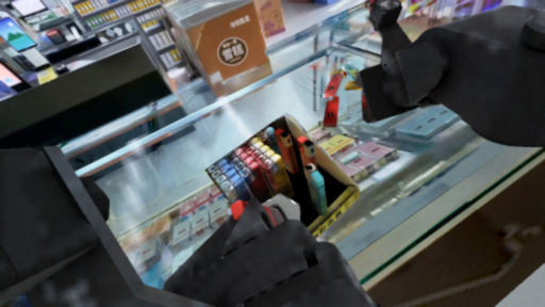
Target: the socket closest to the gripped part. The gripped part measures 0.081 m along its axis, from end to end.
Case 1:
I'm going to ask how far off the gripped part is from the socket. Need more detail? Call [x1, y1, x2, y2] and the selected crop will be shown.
[210, 170, 320, 280]
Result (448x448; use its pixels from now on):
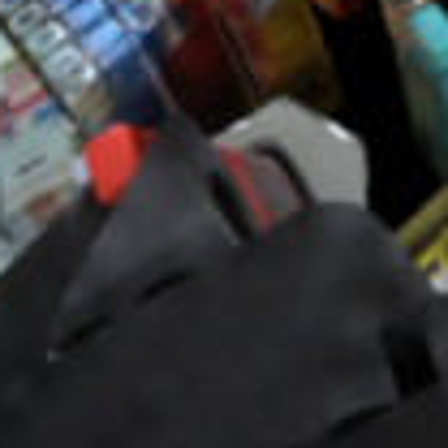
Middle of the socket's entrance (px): (281, 200)
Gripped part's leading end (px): (280, 204)
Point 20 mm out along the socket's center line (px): (278, 214)
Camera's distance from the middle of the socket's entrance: 22.7 cm
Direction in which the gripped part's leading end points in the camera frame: [0.35, 0.30, 0.89]
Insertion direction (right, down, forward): [0.07, 0.14, 0.99]

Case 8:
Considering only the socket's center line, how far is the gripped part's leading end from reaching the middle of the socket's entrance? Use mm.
Unclear from nearly end-on: roughly 1 to 25 mm. A side view would settle it.
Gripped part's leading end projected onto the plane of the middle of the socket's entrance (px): (281, 201)
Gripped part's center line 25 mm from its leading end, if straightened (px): (276, 223)

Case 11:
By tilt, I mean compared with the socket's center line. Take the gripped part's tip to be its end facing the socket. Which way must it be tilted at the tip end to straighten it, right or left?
left

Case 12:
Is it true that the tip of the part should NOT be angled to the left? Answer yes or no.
no

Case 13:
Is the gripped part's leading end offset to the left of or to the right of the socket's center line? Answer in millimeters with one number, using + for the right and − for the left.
0.0

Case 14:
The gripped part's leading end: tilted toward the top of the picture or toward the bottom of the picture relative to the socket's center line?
Down

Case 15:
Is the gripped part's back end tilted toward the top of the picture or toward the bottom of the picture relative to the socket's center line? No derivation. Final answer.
Up
